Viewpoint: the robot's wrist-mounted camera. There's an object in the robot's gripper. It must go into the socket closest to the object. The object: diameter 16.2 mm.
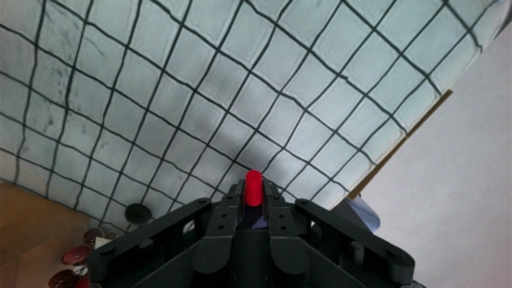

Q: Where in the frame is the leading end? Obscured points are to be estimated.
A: [254, 199]
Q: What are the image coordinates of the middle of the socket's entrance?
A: [254, 202]
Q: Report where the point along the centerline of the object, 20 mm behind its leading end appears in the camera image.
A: [253, 186]
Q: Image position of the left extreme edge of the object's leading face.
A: [246, 199]
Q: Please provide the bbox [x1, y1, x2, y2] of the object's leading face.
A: [246, 193, 261, 206]
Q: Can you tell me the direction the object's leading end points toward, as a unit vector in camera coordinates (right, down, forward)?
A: [0.00, 0.82, 0.57]
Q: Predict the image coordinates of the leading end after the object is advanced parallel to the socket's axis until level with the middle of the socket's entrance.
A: [254, 203]
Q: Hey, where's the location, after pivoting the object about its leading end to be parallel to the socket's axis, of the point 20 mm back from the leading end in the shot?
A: [253, 183]
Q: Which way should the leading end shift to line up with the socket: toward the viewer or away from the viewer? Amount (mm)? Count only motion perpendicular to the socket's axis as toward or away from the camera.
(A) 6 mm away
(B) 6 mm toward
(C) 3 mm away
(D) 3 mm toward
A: C
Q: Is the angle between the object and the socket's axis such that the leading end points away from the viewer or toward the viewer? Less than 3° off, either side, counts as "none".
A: Away
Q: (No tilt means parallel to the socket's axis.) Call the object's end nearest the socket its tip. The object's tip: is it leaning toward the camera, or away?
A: away
